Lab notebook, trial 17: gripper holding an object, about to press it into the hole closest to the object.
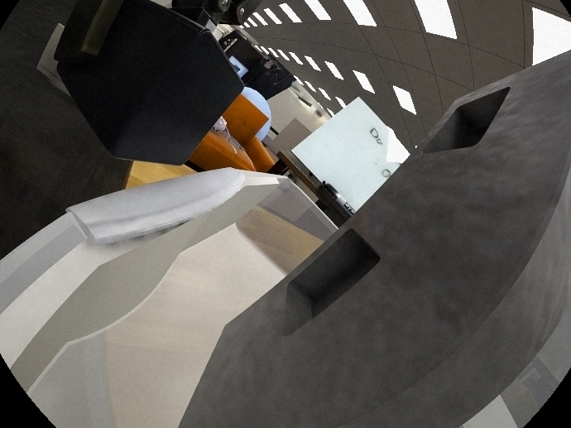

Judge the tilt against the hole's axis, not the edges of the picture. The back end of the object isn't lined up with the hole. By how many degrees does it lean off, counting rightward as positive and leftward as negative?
-5°
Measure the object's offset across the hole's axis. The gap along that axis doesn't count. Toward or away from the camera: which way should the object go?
Away from the camera
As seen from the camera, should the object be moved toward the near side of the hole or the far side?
far
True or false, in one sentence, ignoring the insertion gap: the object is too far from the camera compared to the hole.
False, it is not too far from the camera.
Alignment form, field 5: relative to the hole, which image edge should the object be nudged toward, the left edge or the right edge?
Left edge
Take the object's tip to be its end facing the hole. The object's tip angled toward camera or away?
toward
